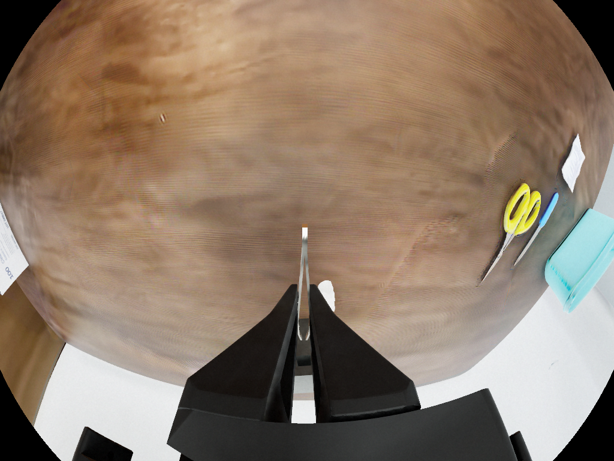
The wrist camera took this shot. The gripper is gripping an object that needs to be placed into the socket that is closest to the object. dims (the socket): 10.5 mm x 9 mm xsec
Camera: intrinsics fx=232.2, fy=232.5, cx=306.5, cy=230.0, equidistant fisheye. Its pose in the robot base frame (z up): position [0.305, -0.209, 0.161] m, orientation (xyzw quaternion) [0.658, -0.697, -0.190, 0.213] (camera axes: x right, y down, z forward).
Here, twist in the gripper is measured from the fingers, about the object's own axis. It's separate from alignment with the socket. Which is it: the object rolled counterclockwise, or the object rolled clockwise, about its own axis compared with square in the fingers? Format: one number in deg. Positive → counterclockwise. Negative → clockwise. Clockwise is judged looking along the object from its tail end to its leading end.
+1
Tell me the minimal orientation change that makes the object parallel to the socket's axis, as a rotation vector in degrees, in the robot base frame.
[0, 1, 3]
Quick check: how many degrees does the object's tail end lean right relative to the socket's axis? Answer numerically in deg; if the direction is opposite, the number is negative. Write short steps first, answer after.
Leading end at (303, 338)
50 mm back along its center line: (304, 284)
If it were straight, that would be at (298, 283)
The difference has a component of 5.7 px right
At about 2.19 px/mm, that's 5.7 / 2.19 = 2.6 mm
Its tail end leans asin(2.6 / 50) = 3° that way, so its leading end points left
Answer: +3
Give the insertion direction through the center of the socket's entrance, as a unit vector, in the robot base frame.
[-1.00, 0.00, 0.00]
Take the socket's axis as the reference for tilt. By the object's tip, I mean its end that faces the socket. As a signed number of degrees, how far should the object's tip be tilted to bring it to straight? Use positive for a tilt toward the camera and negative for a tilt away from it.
+2°
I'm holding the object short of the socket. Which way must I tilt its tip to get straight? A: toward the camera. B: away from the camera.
A
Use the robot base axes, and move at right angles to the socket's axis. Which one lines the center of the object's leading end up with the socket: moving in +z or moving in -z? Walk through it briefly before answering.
Move right ≈ -2.0 mm, along [0.00, -1.00, -0.07]
Move away from the camera ≈ 1.8 mm, along [0.00, 0.07, -1.00]
z: -2.0 × -0.07 + 1.8 × -1.0 = -1.7 mm
Answer: -z
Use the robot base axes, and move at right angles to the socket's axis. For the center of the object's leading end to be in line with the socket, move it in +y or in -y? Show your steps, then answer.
Move right ≈ -2.0 mm, along [0.00, -1.00, -0.07]
Move away from the camera ≈ 1.8 mm, along [0.00, 0.07, -1.00]
y: -2.0 × -1.0 + 1.8 × 0.07 = 2.1 mm
Answer: +y
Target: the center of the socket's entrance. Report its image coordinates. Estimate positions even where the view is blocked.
(303, 360)
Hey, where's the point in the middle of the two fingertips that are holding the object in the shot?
(303, 293)
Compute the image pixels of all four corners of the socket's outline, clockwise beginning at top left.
(296, 355), (310, 354), (311, 365), (296, 366)
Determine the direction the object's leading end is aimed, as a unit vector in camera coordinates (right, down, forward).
[-0.01, 0.83, 0.56]
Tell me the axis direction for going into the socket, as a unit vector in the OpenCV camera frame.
[0.04, 0.84, 0.55]
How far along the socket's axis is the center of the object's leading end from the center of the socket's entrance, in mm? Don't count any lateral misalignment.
36.9 mm
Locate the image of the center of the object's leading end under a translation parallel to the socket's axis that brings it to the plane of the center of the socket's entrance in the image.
(306, 362)
